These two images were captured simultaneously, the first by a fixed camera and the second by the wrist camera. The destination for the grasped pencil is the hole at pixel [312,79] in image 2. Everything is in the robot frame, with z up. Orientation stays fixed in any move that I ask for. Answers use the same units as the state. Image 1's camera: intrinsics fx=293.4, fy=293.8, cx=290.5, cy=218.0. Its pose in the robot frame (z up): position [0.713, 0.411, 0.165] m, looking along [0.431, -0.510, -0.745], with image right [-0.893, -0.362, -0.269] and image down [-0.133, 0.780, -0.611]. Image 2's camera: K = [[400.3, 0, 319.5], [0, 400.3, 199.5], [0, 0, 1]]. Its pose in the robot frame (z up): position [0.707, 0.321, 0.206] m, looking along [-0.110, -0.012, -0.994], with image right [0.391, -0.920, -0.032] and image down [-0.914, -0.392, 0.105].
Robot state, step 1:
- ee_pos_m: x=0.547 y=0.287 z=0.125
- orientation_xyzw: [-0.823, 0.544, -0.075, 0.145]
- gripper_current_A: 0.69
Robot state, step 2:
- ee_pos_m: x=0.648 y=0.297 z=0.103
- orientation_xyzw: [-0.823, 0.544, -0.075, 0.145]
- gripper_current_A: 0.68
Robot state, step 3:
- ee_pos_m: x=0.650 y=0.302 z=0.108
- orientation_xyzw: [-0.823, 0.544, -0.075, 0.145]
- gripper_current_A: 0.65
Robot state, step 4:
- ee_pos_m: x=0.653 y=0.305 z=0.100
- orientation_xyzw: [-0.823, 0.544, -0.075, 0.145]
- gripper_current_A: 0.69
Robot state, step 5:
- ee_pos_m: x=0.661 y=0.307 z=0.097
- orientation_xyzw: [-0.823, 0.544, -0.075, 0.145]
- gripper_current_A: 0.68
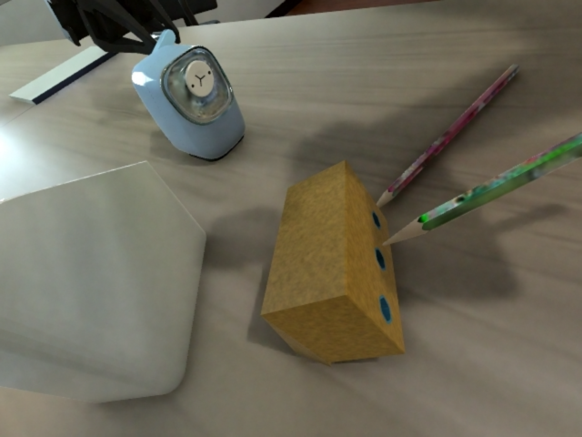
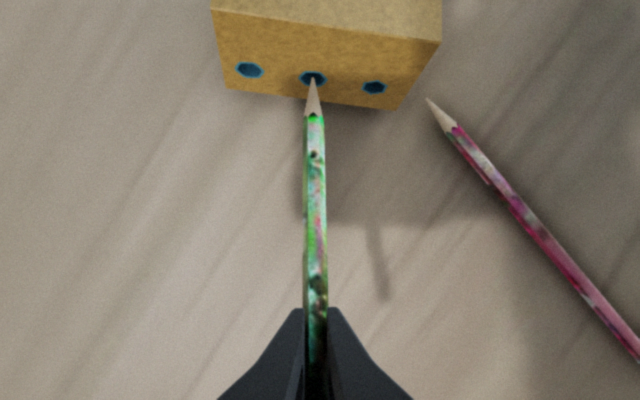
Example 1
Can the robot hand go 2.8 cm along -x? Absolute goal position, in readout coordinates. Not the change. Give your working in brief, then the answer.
Now at x=0.661 y=0.307 z=0.097
Move by x=-0.028 y=0.000 z=0.000
x: 0.661 - 0.028 = 0.633
y: 0.307 + 0.000 = 0.307
z: 0.097 + 0.000 = 0.097
=> x=0.633 y=0.307 z=0.097

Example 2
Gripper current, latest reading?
0.68 A
